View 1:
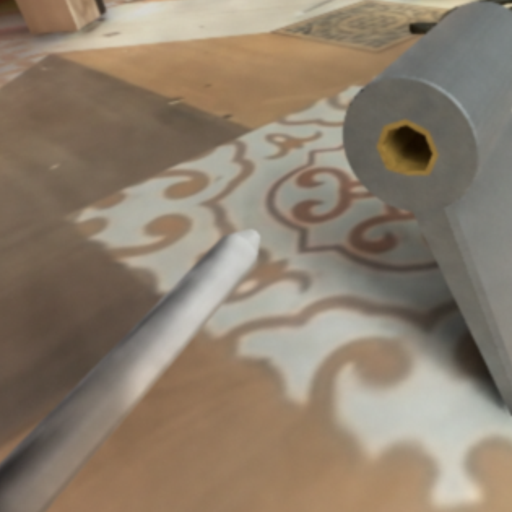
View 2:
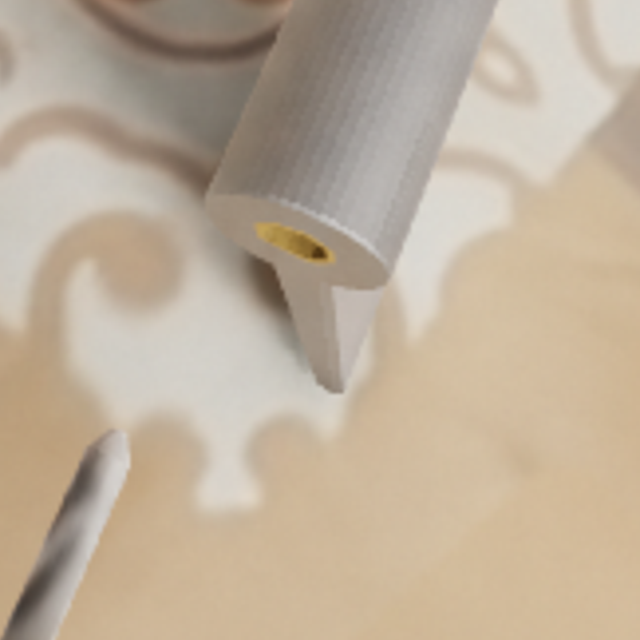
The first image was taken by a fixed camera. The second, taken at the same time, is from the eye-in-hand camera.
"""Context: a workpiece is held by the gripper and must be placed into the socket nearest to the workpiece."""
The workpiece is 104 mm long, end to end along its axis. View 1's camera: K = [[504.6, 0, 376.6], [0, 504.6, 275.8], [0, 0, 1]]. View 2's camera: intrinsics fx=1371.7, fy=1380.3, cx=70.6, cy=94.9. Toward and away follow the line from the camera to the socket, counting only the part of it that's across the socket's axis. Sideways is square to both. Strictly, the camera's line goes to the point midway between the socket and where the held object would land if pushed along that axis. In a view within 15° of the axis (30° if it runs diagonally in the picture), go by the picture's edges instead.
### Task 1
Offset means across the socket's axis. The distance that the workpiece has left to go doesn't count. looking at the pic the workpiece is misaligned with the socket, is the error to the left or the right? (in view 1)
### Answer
to the left
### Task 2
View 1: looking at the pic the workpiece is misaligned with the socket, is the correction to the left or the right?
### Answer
to the right
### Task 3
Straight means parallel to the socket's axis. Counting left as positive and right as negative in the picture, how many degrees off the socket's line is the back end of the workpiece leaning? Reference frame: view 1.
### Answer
-2°
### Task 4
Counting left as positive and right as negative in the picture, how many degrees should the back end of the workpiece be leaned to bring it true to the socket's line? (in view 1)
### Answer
2°
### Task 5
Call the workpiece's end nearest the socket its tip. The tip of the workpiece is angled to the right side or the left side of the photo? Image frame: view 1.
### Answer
It is angled to the left side.
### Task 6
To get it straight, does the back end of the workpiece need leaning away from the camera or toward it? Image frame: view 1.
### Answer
Toward the camera
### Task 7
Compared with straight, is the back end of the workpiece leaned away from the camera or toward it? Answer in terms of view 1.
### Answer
Away from the camera
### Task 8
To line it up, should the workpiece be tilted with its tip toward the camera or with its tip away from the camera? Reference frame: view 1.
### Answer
Tilt it 2° with its tip away from the camera.
